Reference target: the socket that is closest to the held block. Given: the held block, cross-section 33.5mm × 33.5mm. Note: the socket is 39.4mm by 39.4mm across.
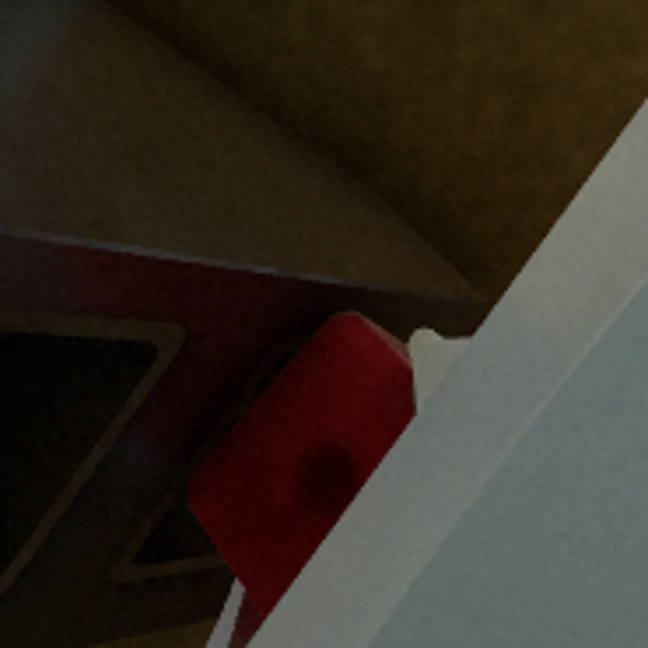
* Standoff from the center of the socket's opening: 5.0 mm

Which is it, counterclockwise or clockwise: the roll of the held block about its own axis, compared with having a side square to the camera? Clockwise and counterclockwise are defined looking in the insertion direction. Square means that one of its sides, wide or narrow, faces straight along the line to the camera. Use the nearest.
Counterclockwise
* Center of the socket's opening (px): (286, 456)
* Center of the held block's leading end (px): (318, 423)
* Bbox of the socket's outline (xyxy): [124, 349, 425, 569]
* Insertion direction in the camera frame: [-0.64, -0.54, 0.54]
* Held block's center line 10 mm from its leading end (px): (357, 471)

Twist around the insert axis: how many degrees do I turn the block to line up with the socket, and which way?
13°, counterclockwise

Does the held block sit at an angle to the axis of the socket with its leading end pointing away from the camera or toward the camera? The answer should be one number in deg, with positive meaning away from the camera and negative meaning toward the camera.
9

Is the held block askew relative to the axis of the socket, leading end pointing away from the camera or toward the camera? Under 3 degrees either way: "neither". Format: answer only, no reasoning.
Away

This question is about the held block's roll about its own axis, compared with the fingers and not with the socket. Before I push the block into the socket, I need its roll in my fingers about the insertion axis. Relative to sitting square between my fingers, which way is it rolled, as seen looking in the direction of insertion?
Clockwise

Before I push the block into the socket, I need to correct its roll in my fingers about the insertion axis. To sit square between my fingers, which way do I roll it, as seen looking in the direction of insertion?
Counterclockwise

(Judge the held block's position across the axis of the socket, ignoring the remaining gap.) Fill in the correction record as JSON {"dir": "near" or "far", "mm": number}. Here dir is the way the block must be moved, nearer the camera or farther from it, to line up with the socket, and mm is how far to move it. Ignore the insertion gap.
{"dir": "far", "mm": 11.8}
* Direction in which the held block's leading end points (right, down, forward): [-0.59, -0.46, 0.67]
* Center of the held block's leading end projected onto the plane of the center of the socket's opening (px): (297, 399)
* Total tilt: 9 degrees
